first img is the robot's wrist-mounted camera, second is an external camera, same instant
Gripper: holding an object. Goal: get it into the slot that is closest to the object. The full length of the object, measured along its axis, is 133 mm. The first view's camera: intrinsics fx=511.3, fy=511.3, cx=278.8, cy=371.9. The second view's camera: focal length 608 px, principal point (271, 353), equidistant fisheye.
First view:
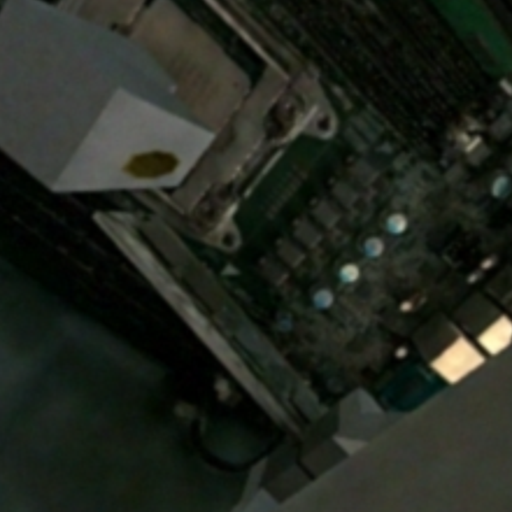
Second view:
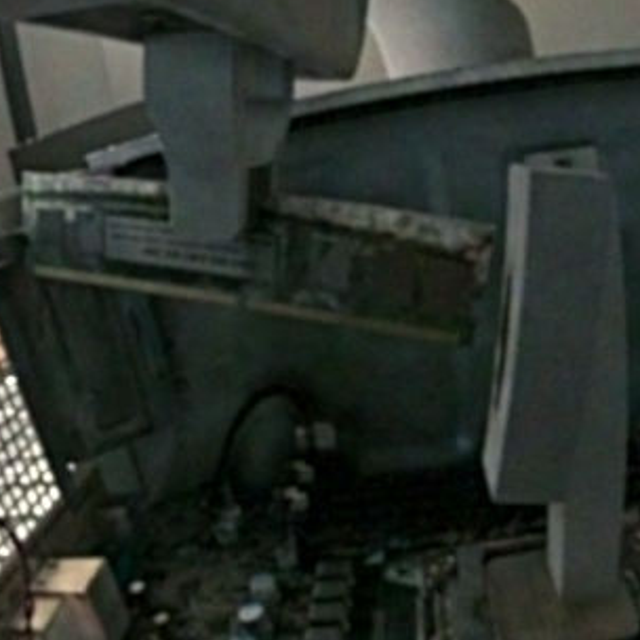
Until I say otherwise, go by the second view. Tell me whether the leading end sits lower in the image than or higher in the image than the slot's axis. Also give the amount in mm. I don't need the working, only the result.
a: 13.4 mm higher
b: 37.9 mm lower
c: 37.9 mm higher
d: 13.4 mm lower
a
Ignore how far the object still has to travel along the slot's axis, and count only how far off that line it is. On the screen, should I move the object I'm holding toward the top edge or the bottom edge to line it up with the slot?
bottom
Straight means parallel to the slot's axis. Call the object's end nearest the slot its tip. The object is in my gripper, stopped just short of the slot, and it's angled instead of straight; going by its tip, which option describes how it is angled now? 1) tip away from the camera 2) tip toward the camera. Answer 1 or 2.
2
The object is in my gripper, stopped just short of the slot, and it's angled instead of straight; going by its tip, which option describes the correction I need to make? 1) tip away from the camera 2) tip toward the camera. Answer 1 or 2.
1
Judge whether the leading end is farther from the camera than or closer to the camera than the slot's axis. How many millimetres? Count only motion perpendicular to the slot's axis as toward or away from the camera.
farther, 6.1 mm
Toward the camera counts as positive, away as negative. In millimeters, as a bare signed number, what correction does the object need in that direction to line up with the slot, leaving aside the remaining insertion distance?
6.1
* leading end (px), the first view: (130, 215)
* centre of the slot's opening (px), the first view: (156, 165)
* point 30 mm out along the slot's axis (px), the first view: (255, 254)
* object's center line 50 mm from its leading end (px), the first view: (282, 388)
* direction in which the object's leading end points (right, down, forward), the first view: [-0.66, -0.75, -0.12]
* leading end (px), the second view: (483, 288)
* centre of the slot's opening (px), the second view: (503, 345)
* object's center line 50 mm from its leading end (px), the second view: (287, 256)
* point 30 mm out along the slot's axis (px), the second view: (378, 341)
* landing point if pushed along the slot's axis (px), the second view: (500, 289)
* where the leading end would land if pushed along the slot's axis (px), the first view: (114, 201)
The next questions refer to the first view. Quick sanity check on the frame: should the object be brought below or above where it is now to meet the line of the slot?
Above
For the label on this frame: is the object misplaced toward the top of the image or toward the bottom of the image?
Bottom
